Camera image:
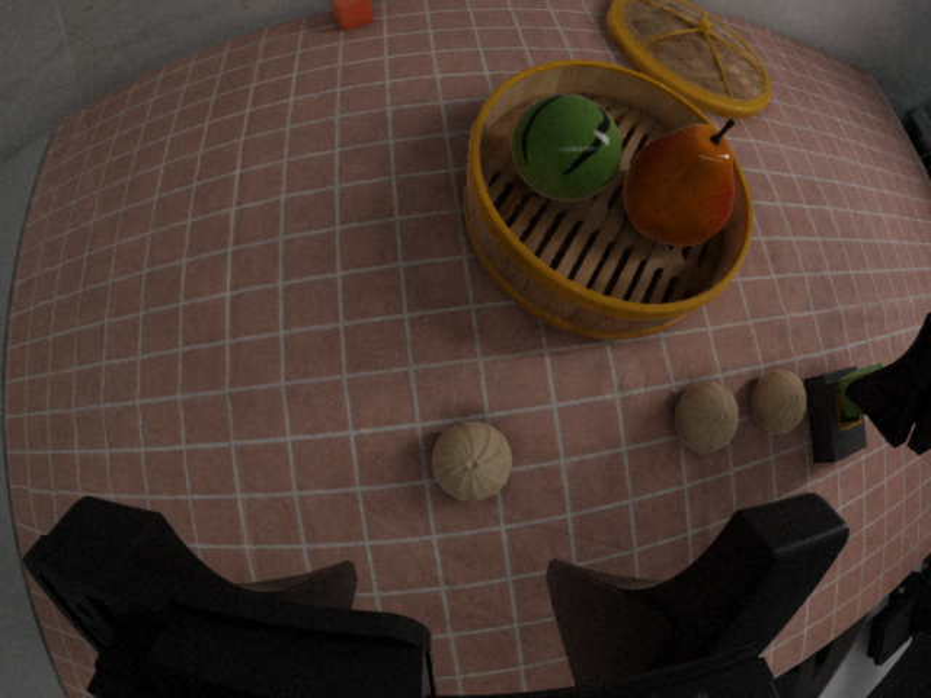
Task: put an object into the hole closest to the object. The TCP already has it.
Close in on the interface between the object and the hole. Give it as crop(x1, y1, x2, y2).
crop(760, 320, 910, 470)
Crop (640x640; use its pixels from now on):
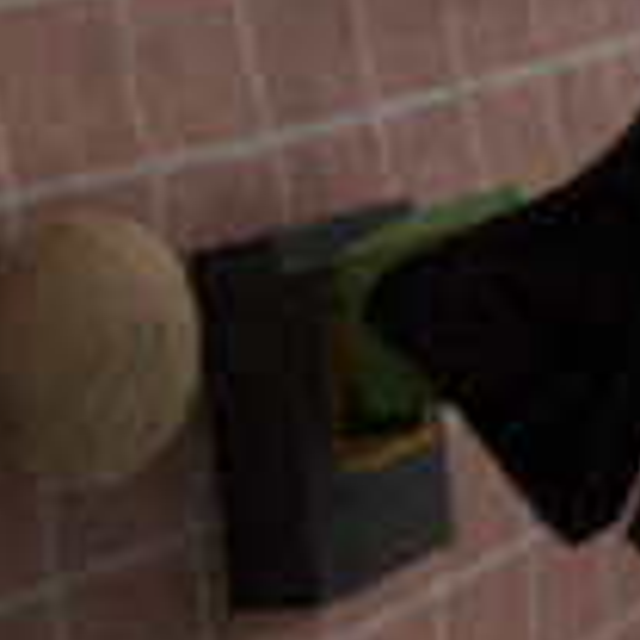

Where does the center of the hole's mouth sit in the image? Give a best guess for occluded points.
(377, 365)

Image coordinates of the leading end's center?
(388, 313)

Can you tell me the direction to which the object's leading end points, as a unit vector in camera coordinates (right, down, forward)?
[-0.03, 0.20, 0.98]

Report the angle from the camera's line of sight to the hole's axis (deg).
54 deg

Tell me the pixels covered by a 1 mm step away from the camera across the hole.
2.4

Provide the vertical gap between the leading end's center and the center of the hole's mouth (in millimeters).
7.5 mm

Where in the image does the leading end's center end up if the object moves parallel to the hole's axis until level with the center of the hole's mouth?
(363, 317)

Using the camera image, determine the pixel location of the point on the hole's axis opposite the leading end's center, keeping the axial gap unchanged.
(402, 361)

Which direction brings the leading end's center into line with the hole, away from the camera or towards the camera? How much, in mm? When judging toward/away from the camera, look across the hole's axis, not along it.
Unclear from this view: probably between 3.0 mm towards and 8.0 mm away. A closer look or another angle would help.

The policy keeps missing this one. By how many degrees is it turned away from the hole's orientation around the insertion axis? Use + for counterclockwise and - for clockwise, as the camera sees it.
8°

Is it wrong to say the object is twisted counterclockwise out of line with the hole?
No

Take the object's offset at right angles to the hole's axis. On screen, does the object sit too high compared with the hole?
Yes

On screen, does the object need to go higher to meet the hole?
No
